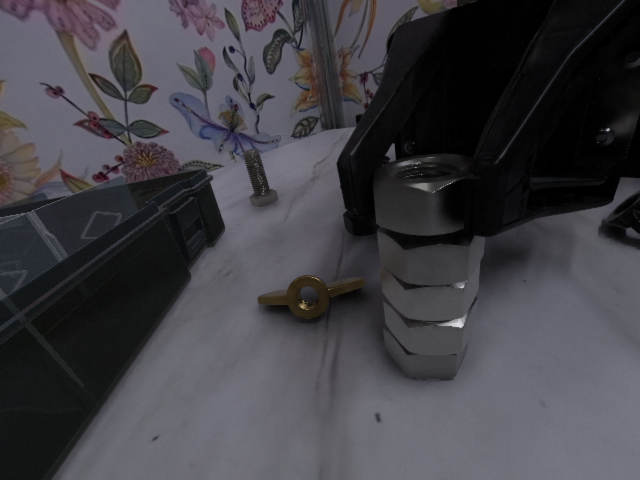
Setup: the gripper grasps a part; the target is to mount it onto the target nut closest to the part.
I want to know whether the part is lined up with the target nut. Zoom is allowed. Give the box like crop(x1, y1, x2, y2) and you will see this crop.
crop(320, 100, 540, 320)
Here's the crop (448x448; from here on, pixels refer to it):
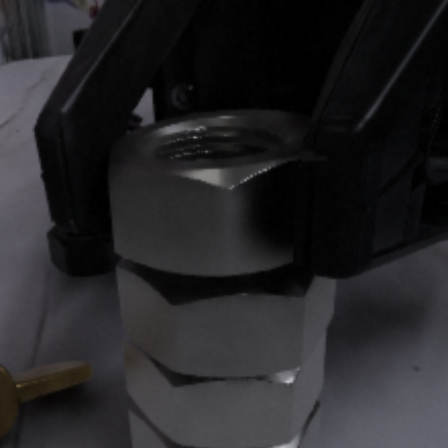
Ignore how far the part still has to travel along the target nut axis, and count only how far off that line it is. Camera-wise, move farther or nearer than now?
Farther
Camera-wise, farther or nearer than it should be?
Nearer
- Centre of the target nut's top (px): (222, 247)
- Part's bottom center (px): (214, 232)
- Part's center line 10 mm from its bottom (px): (214, 153)
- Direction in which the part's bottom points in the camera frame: [0.17, 0.87, 0.46]
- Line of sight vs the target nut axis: 64.3 degrees
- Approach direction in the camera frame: [0.19, 0.87, 0.45]
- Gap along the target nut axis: 3 mm
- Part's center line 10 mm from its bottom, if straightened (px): (212, 153)
